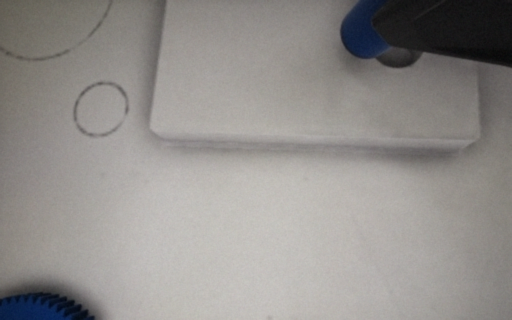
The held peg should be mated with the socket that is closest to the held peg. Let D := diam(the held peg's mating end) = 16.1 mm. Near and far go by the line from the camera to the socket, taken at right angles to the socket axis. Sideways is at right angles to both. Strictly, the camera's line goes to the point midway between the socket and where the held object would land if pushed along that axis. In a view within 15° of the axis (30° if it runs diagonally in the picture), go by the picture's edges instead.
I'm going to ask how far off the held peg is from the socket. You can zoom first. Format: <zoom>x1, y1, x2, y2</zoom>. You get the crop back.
<zoom>260, 0, 460, 200</zoom>
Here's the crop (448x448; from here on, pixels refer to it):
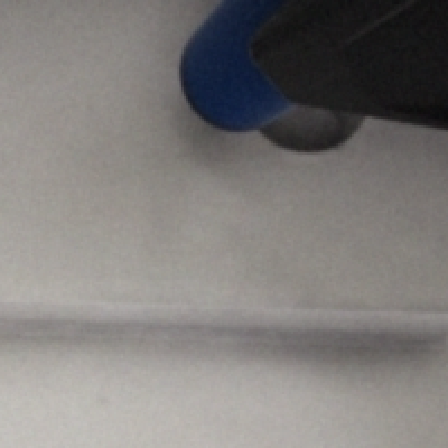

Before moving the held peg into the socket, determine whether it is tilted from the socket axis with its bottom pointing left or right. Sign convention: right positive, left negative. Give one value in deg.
-17

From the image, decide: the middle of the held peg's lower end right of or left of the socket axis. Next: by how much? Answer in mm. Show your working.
Bottom at (236, 74), socket at (307, 97)
Gap along the axis ≈ 10.6 mm
Pushed straight in, it lands at (226, 113)
Its miss has a component of 71.7 px left
Scale that way ≈ 7.0 px/mm
Offset = 71.7 / 7.0 = 10.2 mm
Answer: Left, 10.2 mm

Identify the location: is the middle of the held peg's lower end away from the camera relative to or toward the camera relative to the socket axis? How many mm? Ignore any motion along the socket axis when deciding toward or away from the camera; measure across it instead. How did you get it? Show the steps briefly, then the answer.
Bottom at (236, 74), socket at (307, 97)
Gap along the axis ≈ 10.6 mm
Pushed straight in, it lands at (226, 113)
Its miss has a component of 35.5 px toward the camera
Scale that way ≈ 6.32 px/mm
Offset = 35.5 / 6.32 = 5.6 mm
Answer: Toward, 5.6 mm

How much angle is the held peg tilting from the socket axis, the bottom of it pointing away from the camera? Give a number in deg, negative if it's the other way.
+8

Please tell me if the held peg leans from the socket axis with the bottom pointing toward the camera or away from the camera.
Away
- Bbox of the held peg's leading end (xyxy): [179, 15, 293, 133]
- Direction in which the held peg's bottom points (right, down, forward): [-0.09, 0.00, 1.00]
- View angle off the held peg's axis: 27 degrees
